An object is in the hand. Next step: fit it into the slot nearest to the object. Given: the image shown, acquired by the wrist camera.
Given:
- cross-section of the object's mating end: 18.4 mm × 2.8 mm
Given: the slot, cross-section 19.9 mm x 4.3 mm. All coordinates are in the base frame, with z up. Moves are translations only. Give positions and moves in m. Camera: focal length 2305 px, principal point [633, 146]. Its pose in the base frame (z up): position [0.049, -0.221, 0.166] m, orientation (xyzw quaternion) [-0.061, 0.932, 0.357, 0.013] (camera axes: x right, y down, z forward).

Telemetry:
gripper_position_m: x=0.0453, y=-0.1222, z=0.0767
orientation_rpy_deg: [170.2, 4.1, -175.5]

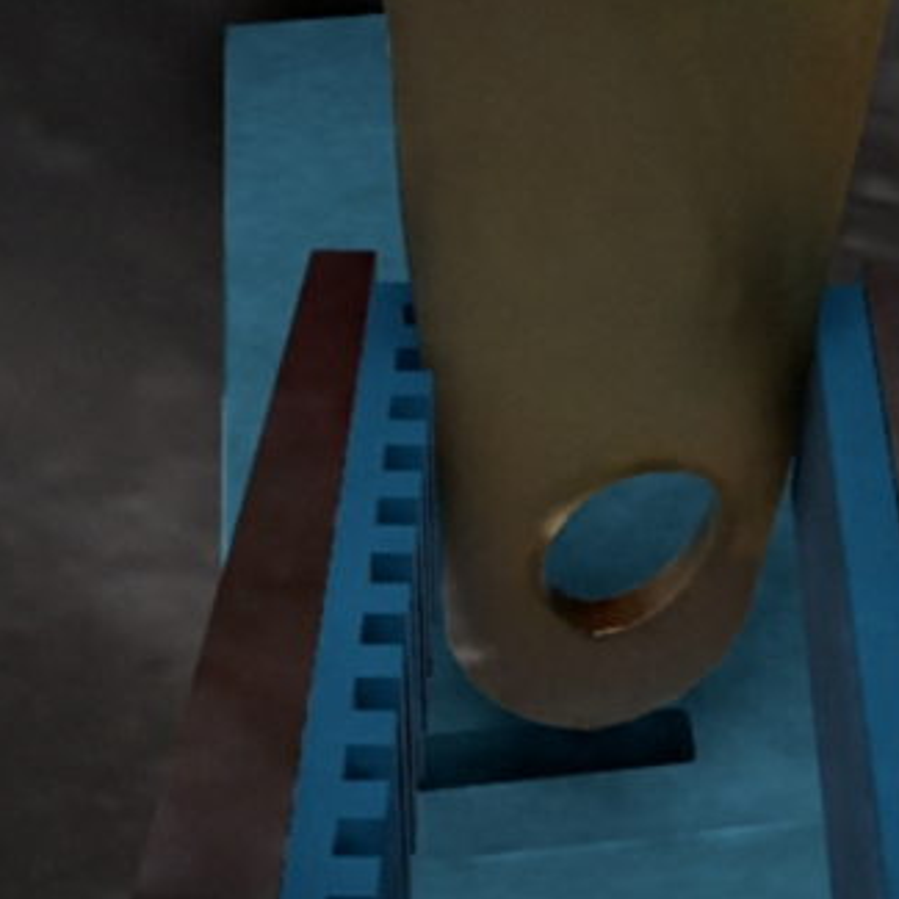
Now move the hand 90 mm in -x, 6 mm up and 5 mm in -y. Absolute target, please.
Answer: x=-0.0447, y=-0.1272, z=0.0827
